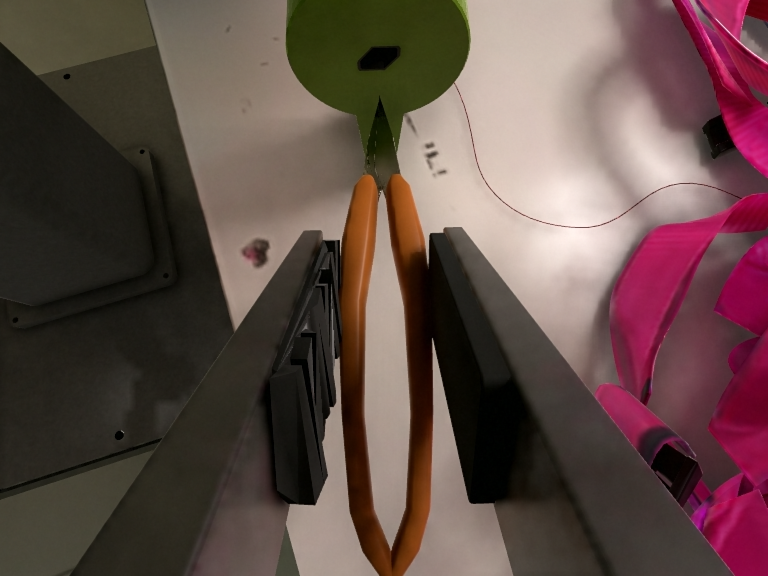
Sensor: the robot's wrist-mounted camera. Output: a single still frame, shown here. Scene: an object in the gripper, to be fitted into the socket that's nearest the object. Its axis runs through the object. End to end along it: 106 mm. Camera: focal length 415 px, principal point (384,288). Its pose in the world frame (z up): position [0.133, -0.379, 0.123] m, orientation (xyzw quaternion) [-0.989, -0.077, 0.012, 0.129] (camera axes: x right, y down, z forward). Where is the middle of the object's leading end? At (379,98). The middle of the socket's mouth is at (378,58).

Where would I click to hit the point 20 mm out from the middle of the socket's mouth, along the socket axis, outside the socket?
(380,129)
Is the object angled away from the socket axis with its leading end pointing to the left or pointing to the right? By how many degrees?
0°
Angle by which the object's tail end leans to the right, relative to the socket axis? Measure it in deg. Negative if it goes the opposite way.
0
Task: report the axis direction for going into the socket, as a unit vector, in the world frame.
[-0.19, 0.98, 0.00]
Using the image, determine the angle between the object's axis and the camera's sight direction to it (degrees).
44°
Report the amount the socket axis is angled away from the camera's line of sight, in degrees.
46°
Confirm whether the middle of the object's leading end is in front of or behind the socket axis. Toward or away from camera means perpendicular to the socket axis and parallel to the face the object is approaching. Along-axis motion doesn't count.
behind
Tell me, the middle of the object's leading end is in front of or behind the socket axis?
behind
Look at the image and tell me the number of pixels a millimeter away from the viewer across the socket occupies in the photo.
3.2
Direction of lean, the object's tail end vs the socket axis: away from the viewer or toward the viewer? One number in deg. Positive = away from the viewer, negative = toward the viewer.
-7
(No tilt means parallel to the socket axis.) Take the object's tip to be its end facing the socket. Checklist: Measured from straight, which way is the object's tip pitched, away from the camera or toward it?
The tip is pitched 7° away from the camera.
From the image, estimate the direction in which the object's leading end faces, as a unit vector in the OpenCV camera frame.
[-0.03, -0.93, 0.37]
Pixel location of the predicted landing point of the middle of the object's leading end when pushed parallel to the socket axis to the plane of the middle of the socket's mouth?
(378,82)
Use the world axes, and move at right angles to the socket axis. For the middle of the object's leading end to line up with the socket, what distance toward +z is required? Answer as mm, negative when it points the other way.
8
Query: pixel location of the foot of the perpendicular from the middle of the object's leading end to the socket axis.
(379,75)
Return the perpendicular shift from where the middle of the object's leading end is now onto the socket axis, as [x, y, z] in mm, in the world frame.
[0.0, 0.0, 8.1]
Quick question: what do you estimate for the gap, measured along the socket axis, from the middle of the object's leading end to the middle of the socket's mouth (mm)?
5 mm
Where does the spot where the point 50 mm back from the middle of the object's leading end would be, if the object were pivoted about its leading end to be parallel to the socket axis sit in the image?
(385,281)
